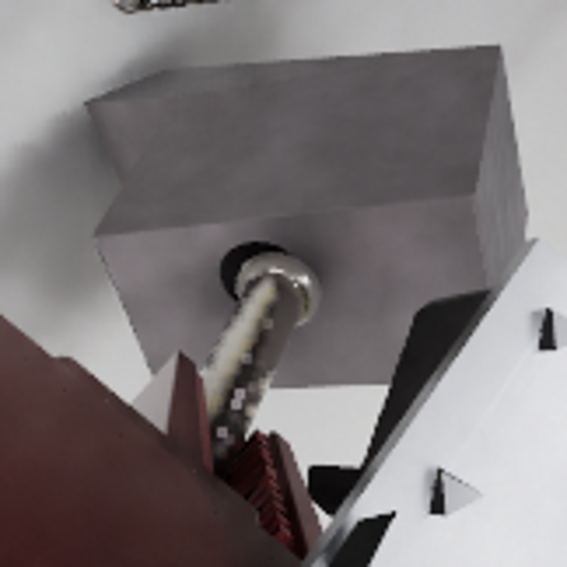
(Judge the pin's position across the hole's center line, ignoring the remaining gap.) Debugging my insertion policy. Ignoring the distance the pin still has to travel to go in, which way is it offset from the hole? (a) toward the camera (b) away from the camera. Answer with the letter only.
a
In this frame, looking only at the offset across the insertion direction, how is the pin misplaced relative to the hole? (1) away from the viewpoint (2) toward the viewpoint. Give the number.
2
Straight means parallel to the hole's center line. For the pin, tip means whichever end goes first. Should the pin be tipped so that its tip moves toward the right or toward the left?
Its tip should move toward the left.
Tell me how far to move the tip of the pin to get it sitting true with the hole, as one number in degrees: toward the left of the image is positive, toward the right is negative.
4°
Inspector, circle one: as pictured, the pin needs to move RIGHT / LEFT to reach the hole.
Left
